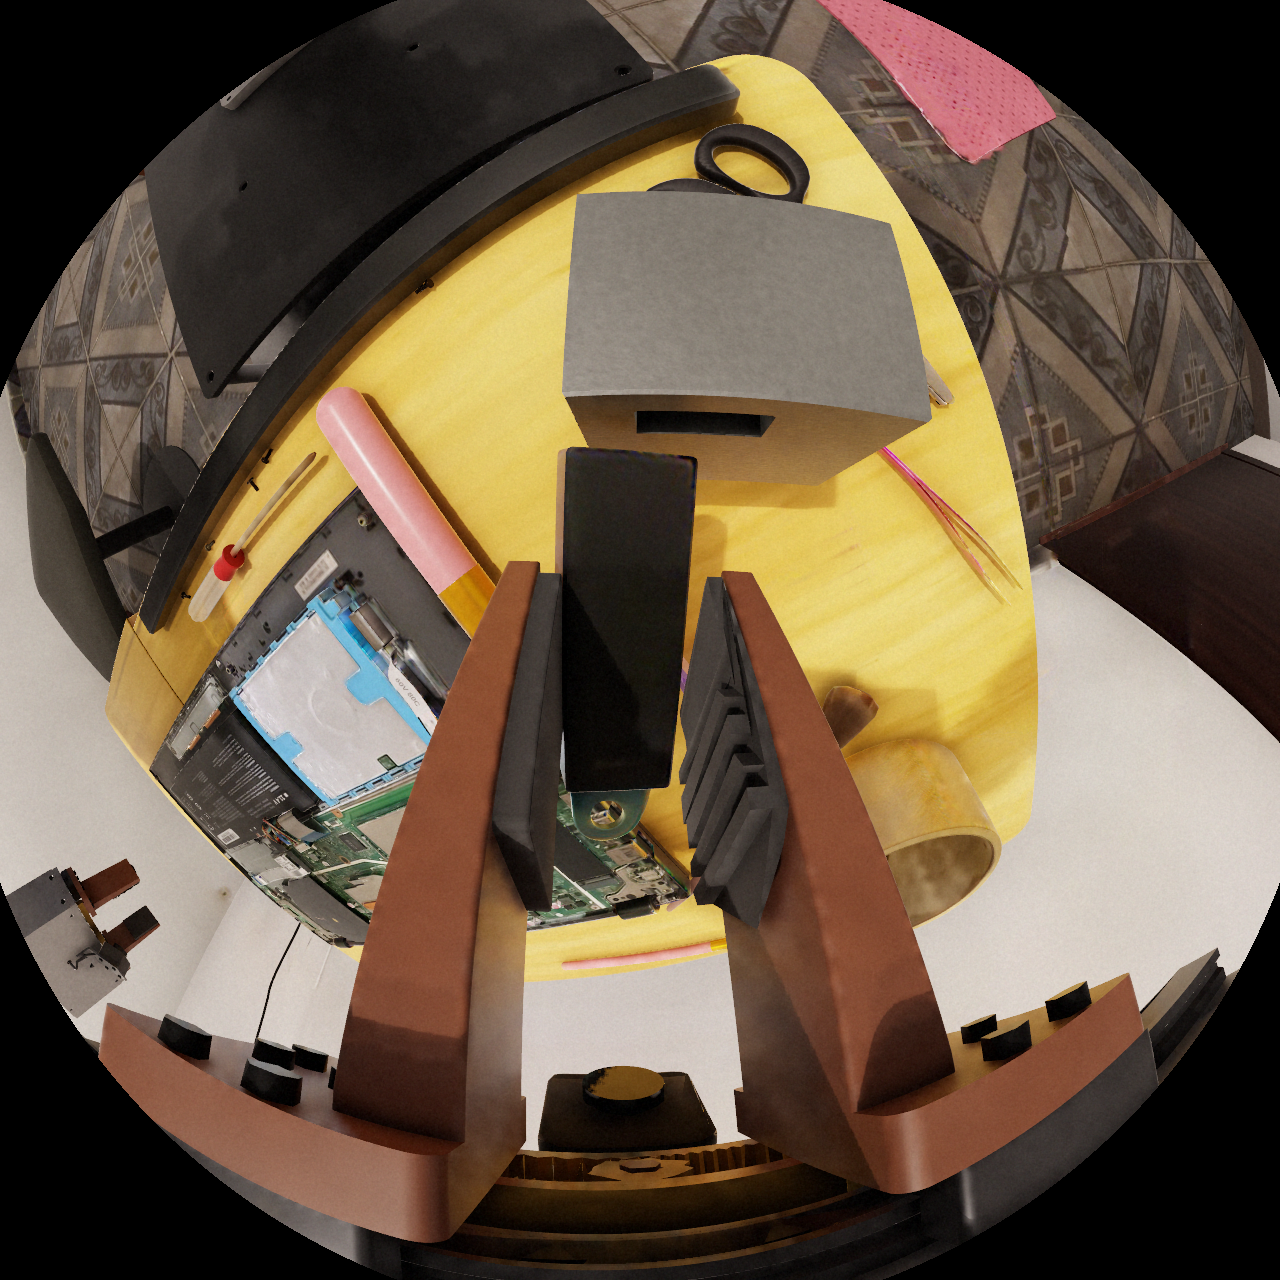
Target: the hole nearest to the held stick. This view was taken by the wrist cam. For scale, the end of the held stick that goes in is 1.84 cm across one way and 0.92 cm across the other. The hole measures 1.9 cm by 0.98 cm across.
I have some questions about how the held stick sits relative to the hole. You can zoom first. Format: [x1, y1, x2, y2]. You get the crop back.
[250, 300, 950, 1000]
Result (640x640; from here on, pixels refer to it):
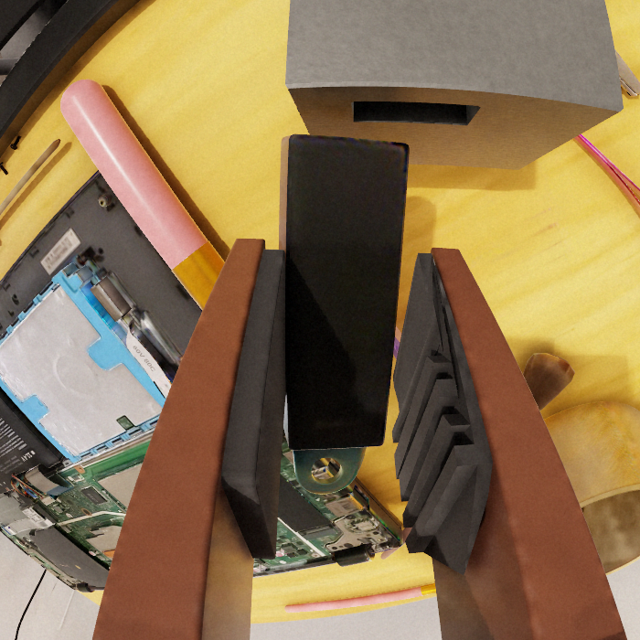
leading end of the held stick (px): [344, 137]
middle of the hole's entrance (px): [414, 113]
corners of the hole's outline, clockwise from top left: [351, 101], [481, 106], [467, 125], [353, 122]
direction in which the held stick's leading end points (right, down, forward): [0.07, -0.93, -0.35]
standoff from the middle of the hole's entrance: 4 mm
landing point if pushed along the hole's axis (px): [344, 111]
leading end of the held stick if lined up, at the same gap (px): [414, 139]

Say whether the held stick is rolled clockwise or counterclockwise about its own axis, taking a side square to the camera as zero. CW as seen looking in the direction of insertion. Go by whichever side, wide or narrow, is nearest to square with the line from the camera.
clockwise

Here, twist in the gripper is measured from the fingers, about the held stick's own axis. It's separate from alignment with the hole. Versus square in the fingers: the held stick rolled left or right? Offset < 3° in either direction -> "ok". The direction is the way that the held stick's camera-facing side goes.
right

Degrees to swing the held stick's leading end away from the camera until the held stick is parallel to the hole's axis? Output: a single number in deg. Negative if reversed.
14

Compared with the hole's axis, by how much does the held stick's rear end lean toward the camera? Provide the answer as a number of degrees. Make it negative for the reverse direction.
-14

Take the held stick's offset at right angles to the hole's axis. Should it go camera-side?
No.

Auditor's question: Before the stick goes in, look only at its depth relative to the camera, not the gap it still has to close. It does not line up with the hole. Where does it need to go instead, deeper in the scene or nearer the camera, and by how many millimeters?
Deeper in the scene, 1 mm

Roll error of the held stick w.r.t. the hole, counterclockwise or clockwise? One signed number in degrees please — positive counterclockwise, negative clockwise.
-19

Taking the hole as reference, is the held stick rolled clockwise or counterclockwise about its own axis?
clockwise

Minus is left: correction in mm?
11 mm

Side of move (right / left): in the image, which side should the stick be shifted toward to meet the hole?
Right

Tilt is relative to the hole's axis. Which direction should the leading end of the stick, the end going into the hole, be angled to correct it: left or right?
left

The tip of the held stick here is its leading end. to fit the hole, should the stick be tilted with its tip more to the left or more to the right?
left
